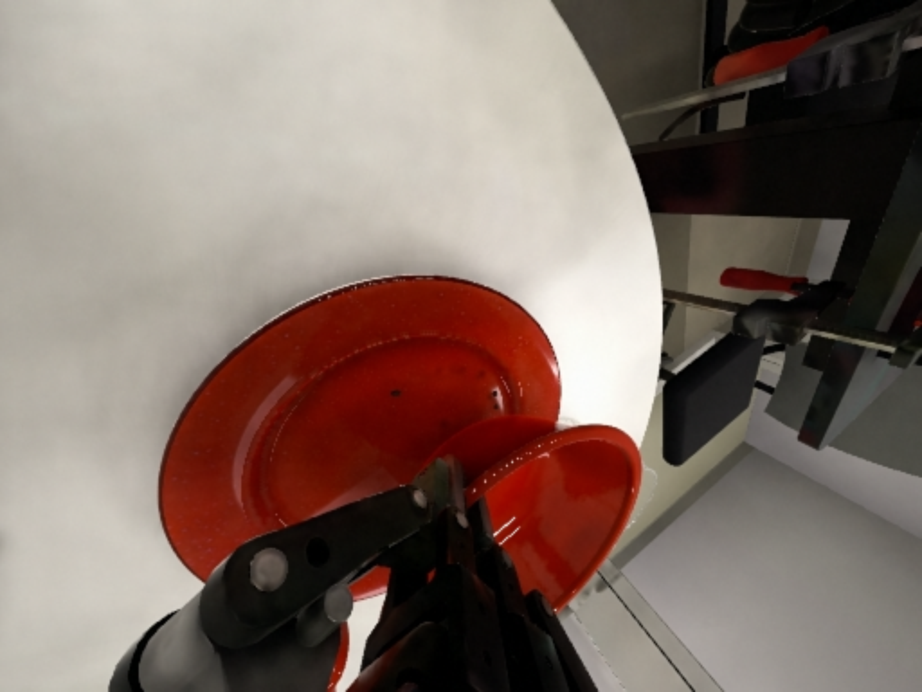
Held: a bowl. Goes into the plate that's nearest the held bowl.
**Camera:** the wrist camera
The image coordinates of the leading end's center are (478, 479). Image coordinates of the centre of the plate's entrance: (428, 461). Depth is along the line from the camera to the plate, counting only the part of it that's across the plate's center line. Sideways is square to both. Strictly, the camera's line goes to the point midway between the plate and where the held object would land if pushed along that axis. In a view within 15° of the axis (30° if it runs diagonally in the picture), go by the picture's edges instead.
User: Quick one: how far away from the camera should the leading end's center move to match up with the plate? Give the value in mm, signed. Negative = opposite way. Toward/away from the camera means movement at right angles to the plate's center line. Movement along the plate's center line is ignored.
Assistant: -14.7
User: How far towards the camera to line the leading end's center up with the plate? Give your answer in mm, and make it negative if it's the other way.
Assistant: +14.7
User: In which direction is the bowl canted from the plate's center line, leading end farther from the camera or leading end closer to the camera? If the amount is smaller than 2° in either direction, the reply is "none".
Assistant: none
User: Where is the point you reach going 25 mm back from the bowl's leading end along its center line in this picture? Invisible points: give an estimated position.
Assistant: (498, 508)
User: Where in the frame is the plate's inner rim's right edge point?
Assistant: (553, 380)
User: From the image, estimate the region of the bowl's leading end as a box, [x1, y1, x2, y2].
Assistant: [408, 416, 537, 537]
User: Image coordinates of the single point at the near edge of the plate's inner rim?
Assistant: (346, 332)
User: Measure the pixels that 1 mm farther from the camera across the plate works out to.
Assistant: 1.0
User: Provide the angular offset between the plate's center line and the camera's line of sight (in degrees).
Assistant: 48
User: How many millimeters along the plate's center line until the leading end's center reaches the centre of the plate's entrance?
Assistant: 24.8 mm
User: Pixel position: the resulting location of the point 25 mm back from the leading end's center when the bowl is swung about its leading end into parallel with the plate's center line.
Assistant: (498, 509)
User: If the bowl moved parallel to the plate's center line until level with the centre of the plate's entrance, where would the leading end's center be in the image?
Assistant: (463, 455)
